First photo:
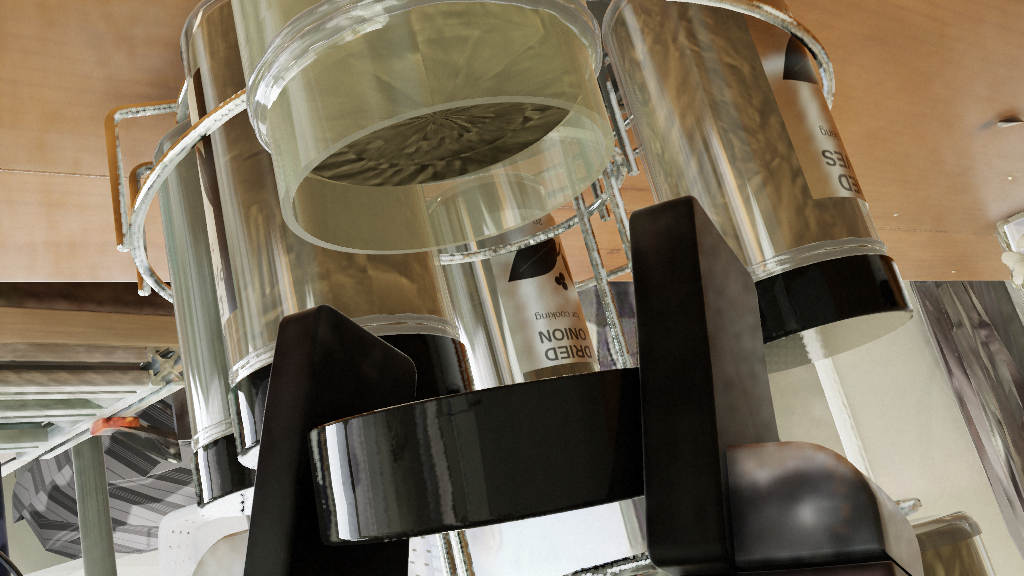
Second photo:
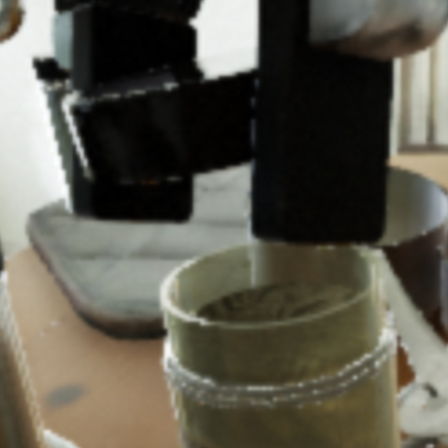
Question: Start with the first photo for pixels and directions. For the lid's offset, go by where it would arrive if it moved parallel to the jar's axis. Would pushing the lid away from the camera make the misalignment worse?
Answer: Yes
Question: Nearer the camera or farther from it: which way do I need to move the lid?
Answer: Nearer the camera.
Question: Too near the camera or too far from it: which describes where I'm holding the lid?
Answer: Too far from it.
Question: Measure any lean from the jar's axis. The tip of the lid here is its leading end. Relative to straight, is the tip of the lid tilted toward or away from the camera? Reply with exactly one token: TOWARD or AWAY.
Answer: TOWARD
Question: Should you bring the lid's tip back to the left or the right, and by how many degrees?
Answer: The left, 4°
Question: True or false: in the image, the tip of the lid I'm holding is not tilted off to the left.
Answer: True
